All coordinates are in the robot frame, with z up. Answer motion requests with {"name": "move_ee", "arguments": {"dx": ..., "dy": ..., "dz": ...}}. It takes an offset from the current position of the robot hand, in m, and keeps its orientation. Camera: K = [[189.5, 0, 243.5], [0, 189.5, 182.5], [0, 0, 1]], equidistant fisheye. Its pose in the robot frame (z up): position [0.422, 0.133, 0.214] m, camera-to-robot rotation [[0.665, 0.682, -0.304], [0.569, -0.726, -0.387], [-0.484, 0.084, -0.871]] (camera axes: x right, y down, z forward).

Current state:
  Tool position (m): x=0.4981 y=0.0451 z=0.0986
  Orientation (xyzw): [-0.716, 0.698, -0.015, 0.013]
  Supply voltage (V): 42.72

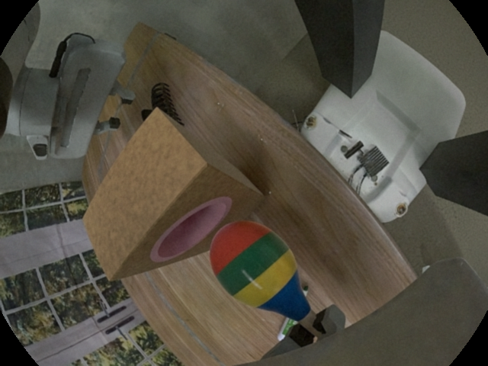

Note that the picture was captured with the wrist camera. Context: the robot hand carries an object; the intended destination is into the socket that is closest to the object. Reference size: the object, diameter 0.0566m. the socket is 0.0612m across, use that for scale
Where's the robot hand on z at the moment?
0.0986
